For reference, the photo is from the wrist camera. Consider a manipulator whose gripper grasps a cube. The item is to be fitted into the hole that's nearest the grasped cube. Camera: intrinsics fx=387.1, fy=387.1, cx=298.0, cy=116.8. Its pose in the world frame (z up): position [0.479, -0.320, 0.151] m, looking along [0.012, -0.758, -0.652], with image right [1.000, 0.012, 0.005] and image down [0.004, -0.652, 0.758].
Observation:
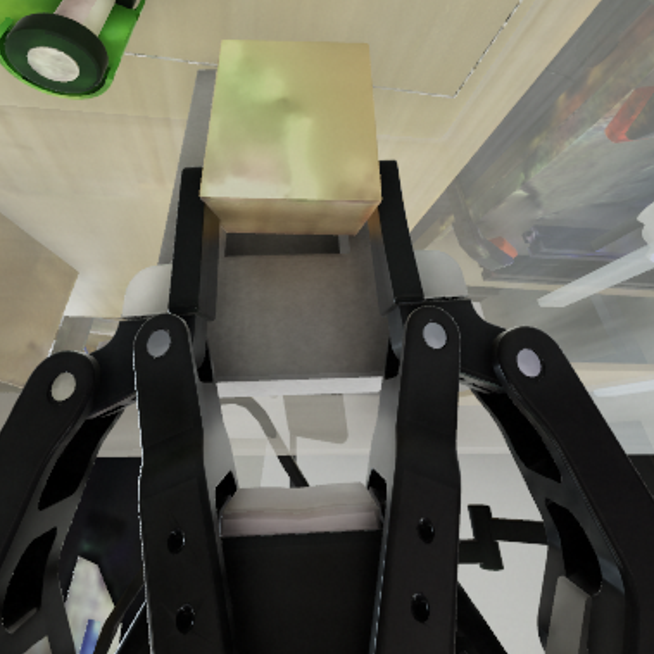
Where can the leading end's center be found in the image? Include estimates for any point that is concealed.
(292, 167)

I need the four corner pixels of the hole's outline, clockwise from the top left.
(225, 136), (336, 135), (350, 253), (210, 256)

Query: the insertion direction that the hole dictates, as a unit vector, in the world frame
[0.00, -1.00, 0.00]

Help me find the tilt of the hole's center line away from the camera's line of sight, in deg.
30°

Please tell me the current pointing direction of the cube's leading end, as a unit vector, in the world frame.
[0.00, -0.97, -0.23]

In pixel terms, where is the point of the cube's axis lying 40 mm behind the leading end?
(293, 121)

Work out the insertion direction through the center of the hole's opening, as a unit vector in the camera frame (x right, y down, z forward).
[-0.01, 0.65, 0.76]

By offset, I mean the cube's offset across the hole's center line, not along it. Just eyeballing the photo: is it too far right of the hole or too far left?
It's too far right.

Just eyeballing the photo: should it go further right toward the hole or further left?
It should go further left.

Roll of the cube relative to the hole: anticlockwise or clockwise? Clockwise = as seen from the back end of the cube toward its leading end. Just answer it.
clockwise

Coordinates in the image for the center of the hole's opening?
(281, 188)

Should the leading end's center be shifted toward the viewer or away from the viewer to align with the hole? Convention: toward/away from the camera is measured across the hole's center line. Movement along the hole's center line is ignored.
toward

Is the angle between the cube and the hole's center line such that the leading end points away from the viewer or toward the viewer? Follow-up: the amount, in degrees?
away, 13°

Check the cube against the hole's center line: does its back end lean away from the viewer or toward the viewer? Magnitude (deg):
toward, 13°

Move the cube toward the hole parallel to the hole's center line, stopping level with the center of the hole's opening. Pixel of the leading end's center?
(292, 175)

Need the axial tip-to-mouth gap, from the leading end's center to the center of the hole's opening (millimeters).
6 mm

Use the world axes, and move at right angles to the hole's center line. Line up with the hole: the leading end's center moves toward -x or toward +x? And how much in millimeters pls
-x, 5 mm

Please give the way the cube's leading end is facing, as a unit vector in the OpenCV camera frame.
[-0.01, 0.46, 0.89]

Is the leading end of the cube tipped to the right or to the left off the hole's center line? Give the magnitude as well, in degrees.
0°

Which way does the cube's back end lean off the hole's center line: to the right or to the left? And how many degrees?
0°

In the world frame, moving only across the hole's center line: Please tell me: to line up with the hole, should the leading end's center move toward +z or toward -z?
+z

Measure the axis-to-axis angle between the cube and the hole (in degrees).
13°
